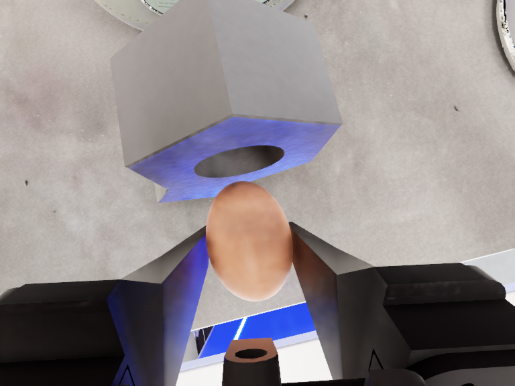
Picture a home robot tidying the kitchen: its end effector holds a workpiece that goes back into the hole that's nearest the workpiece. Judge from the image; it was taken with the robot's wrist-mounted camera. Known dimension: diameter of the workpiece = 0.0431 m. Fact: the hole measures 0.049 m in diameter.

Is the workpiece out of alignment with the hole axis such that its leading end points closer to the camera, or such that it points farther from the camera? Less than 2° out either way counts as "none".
Closer
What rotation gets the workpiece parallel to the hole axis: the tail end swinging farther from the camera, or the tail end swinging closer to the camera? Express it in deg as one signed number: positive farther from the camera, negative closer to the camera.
-11
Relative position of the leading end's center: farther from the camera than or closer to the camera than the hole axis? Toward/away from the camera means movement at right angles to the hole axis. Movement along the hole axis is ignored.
Closer
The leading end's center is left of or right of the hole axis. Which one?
Left
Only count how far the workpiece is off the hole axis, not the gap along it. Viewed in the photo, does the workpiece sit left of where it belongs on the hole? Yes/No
Yes
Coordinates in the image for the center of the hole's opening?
(239, 163)
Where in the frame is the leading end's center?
(236, 181)
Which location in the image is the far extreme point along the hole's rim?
(241, 174)
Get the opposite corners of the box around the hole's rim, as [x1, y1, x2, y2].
[193, 145, 284, 177]
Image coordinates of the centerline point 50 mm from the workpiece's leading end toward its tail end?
(257, 276)
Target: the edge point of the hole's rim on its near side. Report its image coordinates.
(237, 148)
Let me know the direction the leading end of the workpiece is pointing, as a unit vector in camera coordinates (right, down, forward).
[-0.21, -0.98, -0.03]
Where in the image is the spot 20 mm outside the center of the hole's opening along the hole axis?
(247, 199)
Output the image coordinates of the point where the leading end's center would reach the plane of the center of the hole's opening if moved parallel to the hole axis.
(232, 162)
